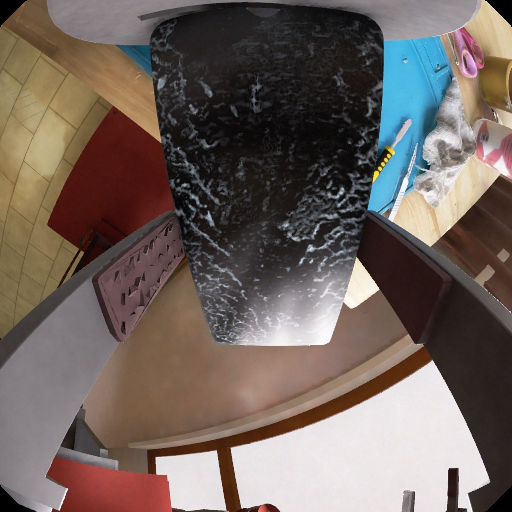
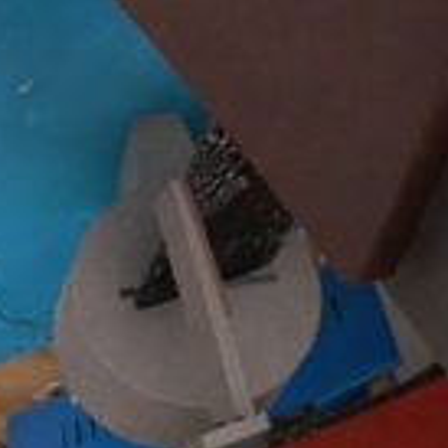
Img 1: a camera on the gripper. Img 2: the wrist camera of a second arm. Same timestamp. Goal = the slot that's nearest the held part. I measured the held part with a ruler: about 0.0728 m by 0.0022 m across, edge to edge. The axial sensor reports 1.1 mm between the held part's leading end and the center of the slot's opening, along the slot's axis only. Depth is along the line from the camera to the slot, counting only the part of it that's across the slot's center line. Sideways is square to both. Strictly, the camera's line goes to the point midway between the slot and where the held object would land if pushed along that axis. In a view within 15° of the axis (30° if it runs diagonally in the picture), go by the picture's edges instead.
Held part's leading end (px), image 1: [264, 6]
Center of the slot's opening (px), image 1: [265, 5]
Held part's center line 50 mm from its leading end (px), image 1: [270, 152]
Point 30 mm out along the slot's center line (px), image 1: [268, 89]
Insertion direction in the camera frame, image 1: [-0.04, -0.78, -0.62]
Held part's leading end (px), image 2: [202, 288]
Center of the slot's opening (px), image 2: [199, 286]
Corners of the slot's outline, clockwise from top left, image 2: [118, 289], [275, 271], [277, 281], [119, 299]
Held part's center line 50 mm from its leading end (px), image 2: [235, 220]
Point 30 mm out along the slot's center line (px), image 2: [218, 246]
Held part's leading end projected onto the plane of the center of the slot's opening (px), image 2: [201, 289]
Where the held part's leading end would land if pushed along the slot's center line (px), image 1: [264, 3]

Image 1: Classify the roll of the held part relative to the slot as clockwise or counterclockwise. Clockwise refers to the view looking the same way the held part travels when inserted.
Counterclockwise

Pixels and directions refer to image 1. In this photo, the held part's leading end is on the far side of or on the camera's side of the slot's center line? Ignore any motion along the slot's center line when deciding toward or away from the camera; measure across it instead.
Camera's side

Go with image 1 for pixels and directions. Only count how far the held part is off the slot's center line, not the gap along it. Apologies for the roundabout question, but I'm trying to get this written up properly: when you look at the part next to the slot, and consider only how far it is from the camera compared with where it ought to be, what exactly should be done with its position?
Move it farther from the camera

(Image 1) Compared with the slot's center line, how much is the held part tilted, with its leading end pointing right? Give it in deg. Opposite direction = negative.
0

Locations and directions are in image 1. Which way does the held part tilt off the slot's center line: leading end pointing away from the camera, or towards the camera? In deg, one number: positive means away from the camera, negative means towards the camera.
1

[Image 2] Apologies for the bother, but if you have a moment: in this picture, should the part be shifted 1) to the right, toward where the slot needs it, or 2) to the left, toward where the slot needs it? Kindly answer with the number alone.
2

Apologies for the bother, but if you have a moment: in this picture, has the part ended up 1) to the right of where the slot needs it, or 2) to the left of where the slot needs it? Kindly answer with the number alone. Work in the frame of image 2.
1

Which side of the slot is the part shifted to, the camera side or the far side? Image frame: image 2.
The camera side, 1.2 mm.

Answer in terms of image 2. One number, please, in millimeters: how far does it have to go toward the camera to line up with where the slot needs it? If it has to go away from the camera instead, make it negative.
-1.2 mm
